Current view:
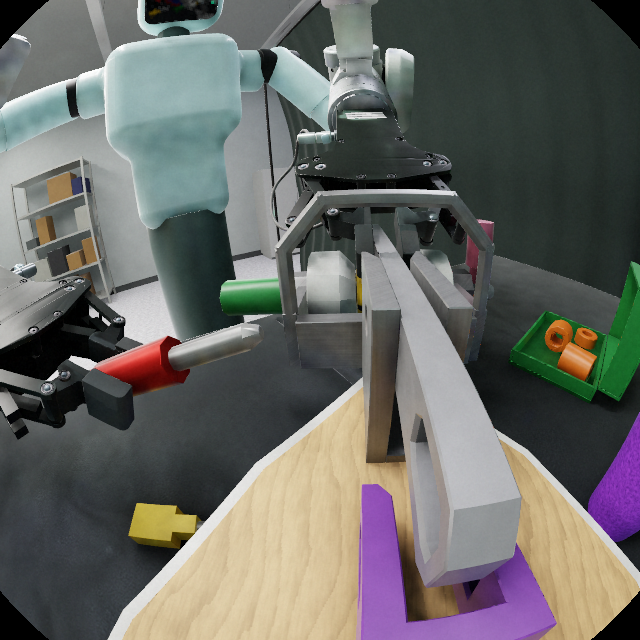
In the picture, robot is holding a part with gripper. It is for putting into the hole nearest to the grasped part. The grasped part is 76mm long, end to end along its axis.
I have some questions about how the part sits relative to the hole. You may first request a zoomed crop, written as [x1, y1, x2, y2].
[190, 130, 490, 430]
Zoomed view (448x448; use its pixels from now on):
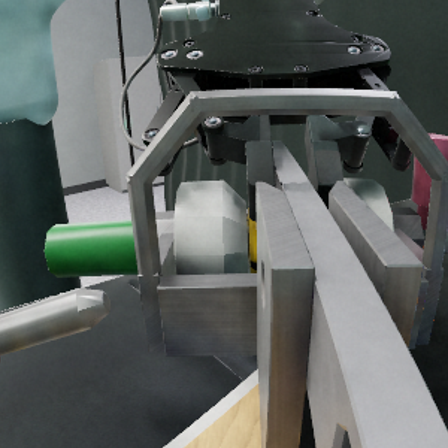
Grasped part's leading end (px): (107, 301)
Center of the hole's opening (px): (263, 288)
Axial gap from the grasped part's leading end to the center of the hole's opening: 30.9 mm
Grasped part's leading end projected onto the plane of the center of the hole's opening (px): (263, 298)
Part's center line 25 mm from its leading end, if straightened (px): (1, 302)
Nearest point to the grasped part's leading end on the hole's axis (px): (105, 292)

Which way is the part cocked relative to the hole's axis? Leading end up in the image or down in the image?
Up

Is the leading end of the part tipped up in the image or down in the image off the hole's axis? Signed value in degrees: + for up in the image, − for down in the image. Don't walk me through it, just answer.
16

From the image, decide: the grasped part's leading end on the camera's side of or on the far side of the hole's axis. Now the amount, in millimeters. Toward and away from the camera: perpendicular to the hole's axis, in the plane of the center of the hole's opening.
Hard to tell from this view: somewhere between 21.0 mm to the camera's side and 6.0 mm to the far side. A closer look or another angle would help.
